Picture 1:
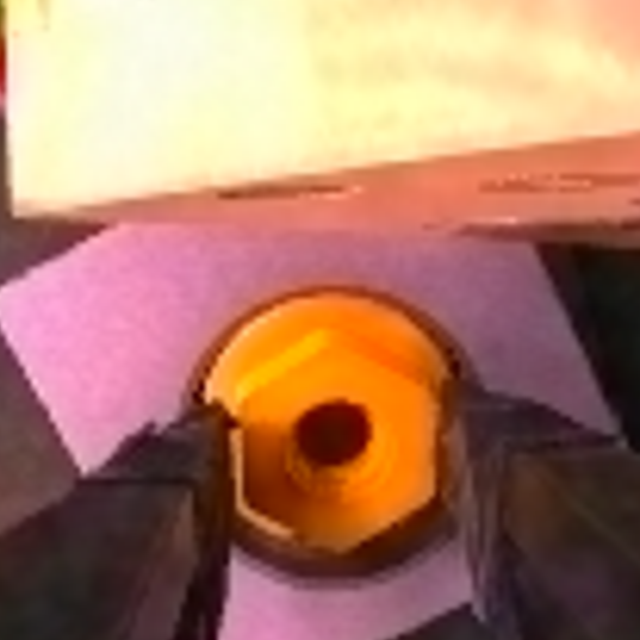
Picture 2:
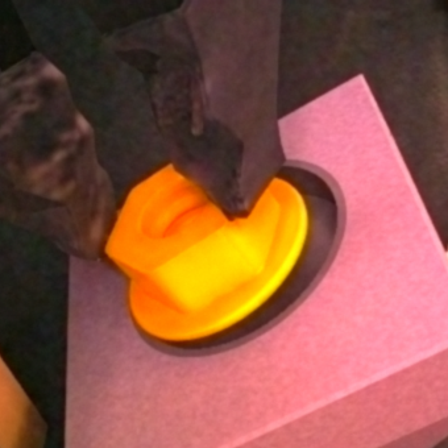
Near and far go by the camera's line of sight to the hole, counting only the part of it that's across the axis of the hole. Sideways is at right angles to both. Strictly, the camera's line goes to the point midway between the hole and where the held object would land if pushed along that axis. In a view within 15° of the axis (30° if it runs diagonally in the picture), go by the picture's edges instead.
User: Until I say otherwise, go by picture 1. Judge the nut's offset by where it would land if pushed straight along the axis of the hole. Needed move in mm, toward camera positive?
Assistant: -4.2 mm

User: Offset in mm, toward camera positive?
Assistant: 4.2 mm

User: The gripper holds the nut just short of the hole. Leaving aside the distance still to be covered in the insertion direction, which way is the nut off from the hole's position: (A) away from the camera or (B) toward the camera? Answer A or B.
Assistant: B
